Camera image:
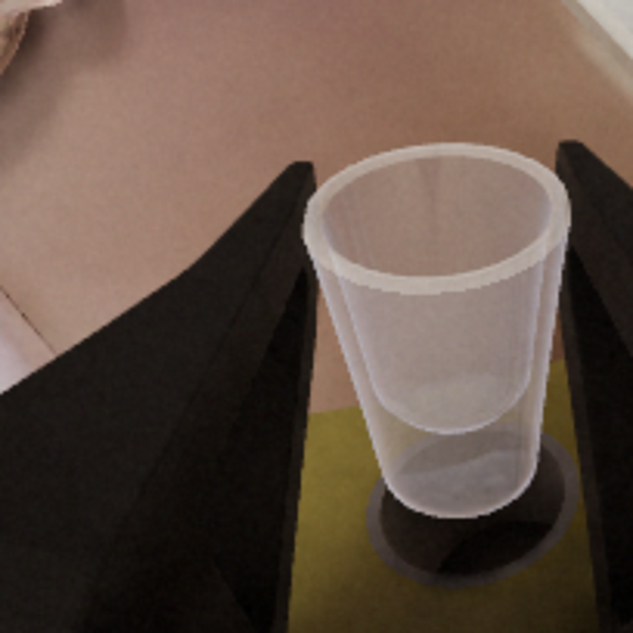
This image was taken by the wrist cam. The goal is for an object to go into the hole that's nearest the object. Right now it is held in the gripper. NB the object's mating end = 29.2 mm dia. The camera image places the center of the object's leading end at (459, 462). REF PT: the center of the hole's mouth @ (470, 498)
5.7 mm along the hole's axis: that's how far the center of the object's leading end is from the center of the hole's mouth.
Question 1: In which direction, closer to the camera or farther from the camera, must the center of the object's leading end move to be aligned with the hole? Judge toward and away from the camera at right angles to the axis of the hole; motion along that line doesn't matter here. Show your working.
Leading end at (459, 462), hole at (470, 498)
Gap along the axis ≈ 5.7 mm
Pushed straight in, it lands at (468, 482)
Its miss has a component of 16.4 px farther from the camera
Scale that way ≈ 4.57 px/mm
Offset = 16.4 / 4.57 = 3.6 mm
=> Closer

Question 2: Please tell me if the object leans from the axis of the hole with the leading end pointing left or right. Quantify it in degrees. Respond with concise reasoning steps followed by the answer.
Leading end at (459, 462)
50 mm back along its center line: (436, 209)
If it were straight, that would be at (359, 224)
The difference has a component of 76.1 px right
At about 7.9 px/mm, that's 76.1 / 7.9 = 9.6 mm
Its rear end leans asin(9.6 / 50) = 11° that way, so its leading end points left
=> Left, 11°

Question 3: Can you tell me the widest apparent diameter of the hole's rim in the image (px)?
190 px

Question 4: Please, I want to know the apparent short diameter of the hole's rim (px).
139 px

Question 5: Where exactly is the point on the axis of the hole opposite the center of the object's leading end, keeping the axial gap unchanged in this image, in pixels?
(461, 479)
